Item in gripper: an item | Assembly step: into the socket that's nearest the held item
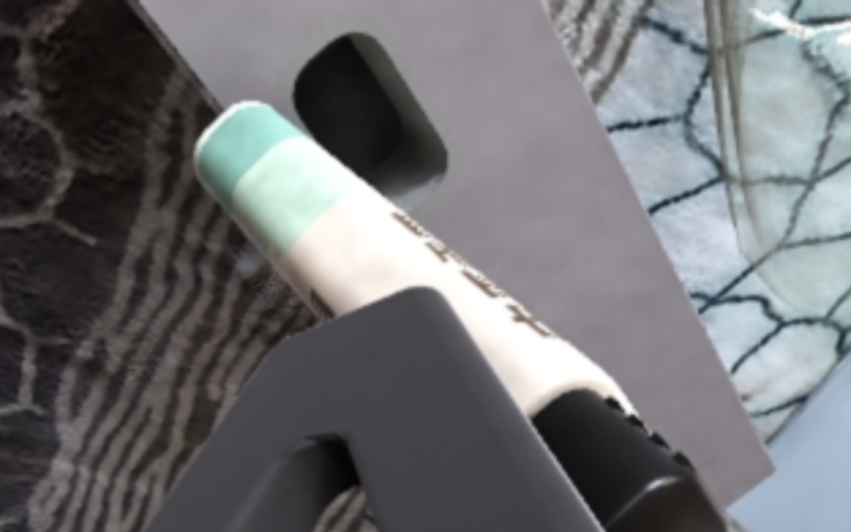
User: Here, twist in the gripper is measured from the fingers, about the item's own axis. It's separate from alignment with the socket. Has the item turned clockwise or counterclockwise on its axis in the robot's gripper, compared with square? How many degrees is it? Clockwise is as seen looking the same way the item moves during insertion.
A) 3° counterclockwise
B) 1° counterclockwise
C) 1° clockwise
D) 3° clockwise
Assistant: A

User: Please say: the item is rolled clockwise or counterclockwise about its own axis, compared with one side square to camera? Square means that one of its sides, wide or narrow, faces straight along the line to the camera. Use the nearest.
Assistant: clockwise

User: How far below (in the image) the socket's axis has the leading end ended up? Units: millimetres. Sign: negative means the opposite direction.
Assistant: 5.4

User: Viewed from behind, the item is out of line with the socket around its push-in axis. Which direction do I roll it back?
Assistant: Clockwise

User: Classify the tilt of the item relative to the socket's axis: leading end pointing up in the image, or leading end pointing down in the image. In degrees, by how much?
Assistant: up, 1°

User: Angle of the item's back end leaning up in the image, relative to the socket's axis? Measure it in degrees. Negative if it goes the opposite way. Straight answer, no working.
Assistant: -1

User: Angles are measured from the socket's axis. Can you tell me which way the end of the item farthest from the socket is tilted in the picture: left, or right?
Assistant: Right
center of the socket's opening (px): [373, 130]
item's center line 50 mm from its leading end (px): [473, 382]
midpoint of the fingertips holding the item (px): [434, 420]
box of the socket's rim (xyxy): [292, 32, 447, 218]
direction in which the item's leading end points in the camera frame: [-0.37, -0.52, 0.77]
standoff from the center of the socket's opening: 1.9 mm
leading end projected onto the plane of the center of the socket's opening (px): [269, 183]
